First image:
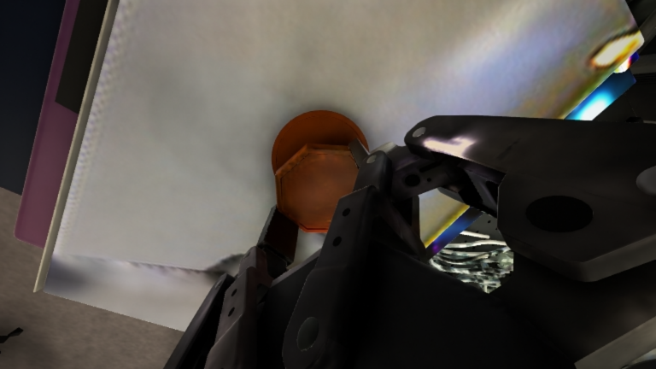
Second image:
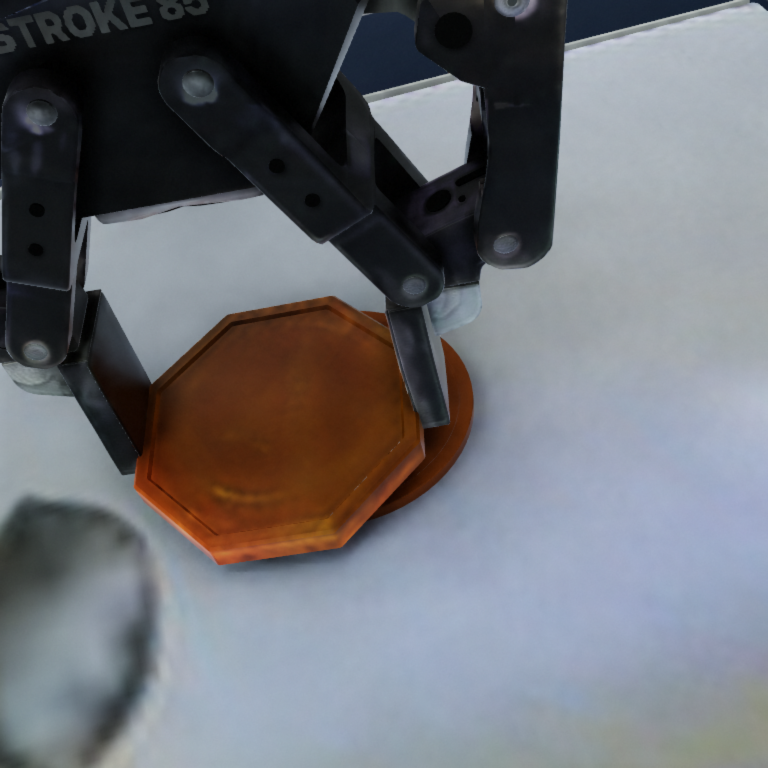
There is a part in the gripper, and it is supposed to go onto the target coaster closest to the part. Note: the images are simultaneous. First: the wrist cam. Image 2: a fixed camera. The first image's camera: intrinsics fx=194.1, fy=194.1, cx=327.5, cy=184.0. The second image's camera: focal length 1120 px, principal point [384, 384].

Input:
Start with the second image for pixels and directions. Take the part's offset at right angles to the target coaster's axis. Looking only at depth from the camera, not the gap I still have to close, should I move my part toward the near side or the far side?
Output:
Toward the far side.

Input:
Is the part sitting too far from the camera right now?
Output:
No

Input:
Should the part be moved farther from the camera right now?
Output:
Yes

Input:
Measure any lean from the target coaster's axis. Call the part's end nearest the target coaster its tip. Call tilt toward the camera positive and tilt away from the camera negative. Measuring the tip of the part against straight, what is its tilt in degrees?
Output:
-5°

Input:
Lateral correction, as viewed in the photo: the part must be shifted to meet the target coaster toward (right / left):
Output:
Right

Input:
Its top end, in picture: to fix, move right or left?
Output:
right

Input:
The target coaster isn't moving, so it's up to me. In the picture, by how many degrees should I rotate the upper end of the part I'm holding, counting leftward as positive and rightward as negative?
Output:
-5°
